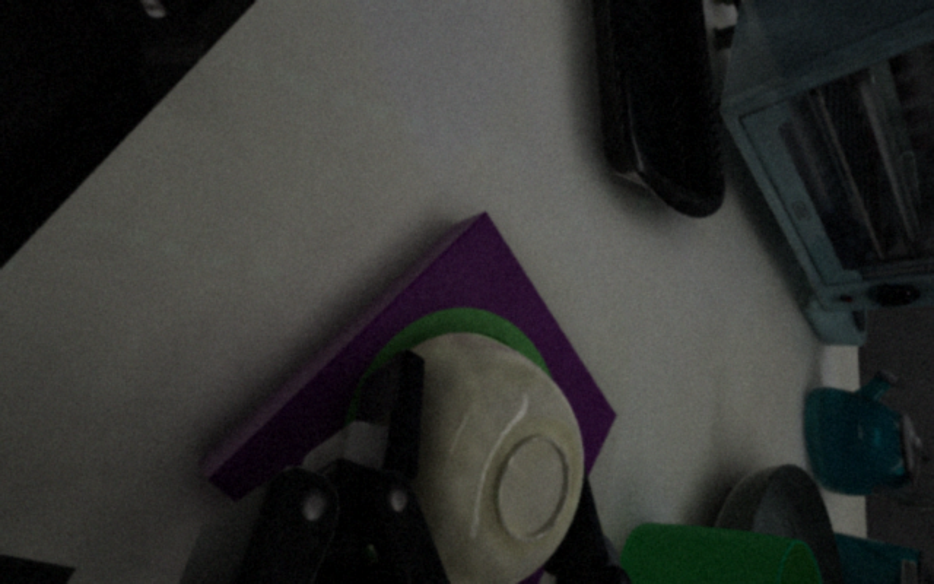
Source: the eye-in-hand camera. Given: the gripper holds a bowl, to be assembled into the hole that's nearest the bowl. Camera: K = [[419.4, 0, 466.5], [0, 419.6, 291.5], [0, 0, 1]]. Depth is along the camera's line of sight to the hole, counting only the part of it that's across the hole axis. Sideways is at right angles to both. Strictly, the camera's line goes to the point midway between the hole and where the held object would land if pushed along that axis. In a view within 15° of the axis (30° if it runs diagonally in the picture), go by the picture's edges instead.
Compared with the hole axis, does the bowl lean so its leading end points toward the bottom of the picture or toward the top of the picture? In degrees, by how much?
up, 6 degrees
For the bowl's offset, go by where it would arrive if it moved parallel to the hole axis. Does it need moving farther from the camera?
Yes.
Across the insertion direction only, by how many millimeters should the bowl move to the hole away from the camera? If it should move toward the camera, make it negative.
+10.4 mm
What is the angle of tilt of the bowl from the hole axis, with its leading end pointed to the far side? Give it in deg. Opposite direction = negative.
+1
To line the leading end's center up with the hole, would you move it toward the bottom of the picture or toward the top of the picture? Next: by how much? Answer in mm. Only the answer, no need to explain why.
up, 2.1 mm
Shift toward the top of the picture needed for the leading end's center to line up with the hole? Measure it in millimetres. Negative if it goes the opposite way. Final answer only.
+2.1
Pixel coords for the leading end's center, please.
[459, 449]
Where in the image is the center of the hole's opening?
[473, 446]
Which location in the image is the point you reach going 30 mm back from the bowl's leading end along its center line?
[518, 477]
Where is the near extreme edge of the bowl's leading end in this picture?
[354, 422]
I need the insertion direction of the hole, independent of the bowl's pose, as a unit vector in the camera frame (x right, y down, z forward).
[-0.62, 0.13, 0.77]
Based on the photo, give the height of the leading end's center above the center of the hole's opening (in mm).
5.7 mm
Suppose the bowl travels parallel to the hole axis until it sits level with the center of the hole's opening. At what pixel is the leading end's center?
[450, 446]
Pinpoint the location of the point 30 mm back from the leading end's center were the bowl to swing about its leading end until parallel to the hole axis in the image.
[522, 466]
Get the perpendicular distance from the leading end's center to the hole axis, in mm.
10.6 mm
